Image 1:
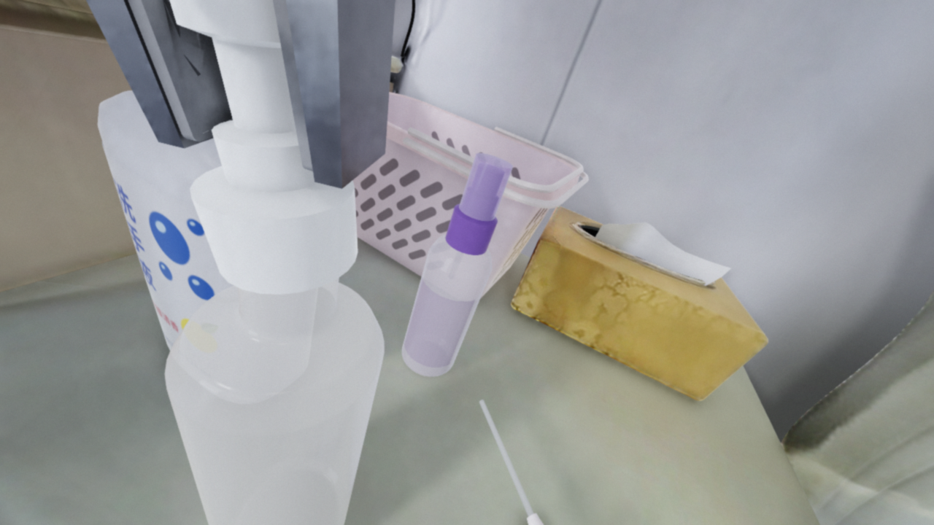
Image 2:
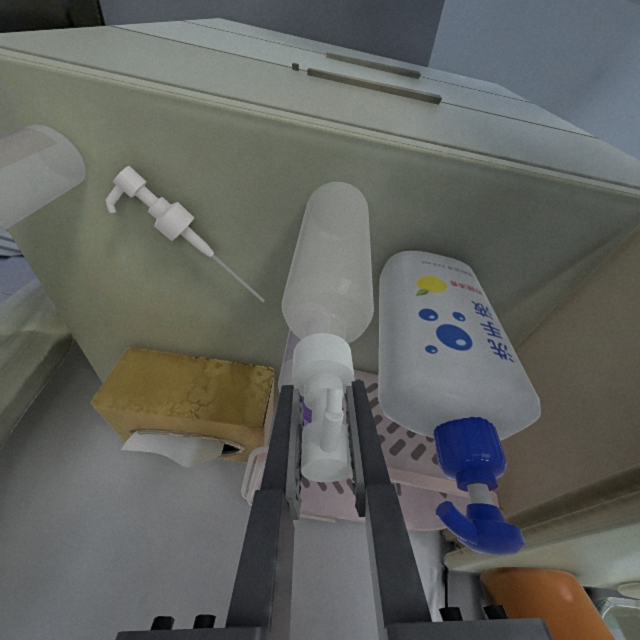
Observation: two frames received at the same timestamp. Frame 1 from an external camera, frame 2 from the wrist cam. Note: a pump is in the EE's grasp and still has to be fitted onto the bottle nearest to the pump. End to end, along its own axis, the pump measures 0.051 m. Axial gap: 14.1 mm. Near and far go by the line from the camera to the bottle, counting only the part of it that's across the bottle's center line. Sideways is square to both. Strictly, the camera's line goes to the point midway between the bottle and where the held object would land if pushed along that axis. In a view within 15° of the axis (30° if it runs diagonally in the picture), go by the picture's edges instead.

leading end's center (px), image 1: (293, 254)
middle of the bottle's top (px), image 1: (290, 305)
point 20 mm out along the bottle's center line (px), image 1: (291, 229)
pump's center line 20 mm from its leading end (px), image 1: (271, 159)
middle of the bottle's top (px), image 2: (325, 329)
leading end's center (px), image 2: (322, 353)
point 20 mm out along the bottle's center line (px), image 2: (321, 364)
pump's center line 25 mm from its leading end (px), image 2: (324, 400)
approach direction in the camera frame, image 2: [0.09, -0.71, 0.70]
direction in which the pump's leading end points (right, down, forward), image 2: [-0.03, -0.60, 0.80]
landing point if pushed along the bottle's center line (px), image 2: (324, 330)
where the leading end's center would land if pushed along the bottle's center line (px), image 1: (293, 305)

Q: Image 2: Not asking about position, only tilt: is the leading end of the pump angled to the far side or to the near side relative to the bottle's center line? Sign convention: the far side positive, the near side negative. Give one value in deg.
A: 9

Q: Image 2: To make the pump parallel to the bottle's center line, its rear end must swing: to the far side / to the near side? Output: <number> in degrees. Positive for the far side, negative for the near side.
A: 9
